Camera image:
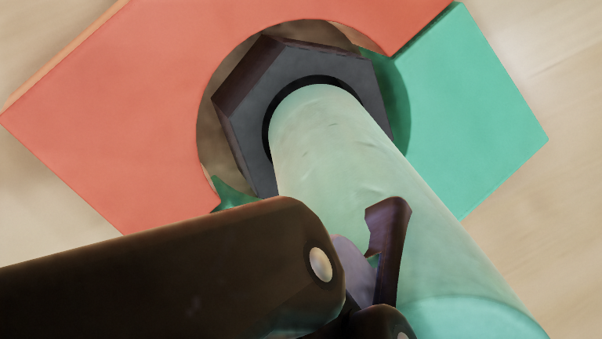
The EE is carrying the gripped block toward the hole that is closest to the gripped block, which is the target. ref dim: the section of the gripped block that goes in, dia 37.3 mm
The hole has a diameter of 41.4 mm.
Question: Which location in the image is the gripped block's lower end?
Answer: (318, 133)
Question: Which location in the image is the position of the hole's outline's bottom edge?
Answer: (314, 182)
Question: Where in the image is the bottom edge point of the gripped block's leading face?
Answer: (318, 181)
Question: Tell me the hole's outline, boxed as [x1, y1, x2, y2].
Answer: [261, 74, 366, 182]
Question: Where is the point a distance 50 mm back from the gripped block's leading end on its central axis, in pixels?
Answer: (338, 178)
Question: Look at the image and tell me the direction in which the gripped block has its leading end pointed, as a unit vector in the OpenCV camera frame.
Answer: [-0.10, -0.31, 0.94]
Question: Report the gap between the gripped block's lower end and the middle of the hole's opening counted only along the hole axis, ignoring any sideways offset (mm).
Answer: 6 mm
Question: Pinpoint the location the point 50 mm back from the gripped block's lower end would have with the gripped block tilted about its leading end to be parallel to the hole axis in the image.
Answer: (372, 175)
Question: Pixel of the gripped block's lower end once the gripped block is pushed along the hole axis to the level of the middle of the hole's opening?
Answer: (313, 129)
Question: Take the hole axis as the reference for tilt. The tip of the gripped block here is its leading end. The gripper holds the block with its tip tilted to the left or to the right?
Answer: The tip is tilted to the right.
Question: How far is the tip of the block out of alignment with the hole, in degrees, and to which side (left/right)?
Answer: 12 degrees, right
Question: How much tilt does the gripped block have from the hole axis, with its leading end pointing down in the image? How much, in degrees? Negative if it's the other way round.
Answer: 0
